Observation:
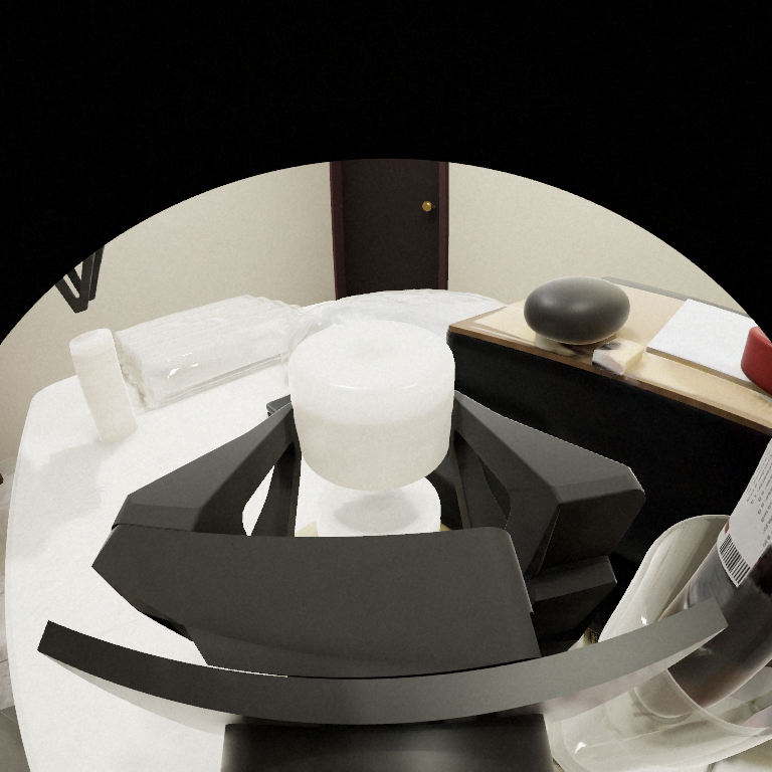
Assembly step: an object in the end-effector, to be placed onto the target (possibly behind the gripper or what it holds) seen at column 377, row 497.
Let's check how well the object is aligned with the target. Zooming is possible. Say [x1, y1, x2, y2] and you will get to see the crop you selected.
[150, 210, 520, 580]
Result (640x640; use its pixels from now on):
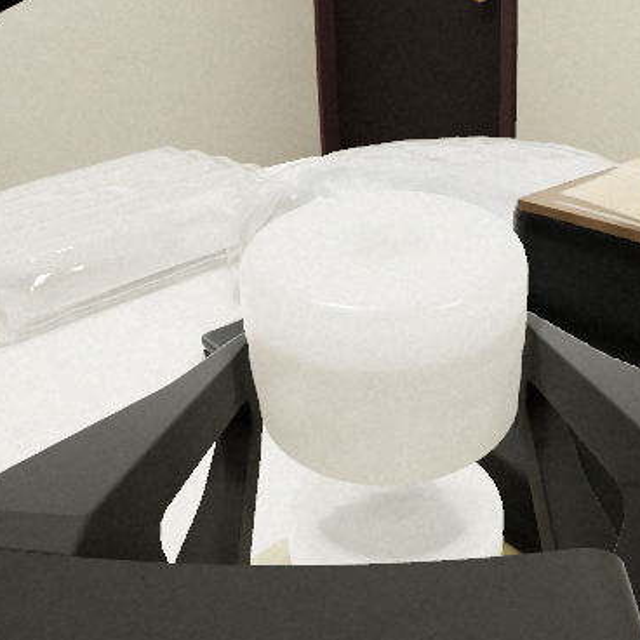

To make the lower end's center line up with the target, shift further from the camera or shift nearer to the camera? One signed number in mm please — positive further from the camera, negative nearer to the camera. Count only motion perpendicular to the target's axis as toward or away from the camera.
2.6

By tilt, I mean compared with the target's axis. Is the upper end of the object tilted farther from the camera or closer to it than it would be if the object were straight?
closer

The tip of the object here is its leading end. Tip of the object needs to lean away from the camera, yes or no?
No

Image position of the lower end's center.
(388, 389)

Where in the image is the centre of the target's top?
(393, 497)

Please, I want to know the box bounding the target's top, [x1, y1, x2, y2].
[291, 436, 496, 574]

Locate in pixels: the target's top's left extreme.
(289, 500)

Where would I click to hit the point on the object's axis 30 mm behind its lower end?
(382, 262)

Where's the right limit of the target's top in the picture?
(497, 491)

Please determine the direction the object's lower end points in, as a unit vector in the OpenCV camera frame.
[0.02, 0.84, 0.54]

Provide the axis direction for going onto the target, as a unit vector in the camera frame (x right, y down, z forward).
[0.02, 0.90, 0.44]

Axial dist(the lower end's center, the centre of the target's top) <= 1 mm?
No

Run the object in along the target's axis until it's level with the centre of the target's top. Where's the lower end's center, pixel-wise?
(394, 504)
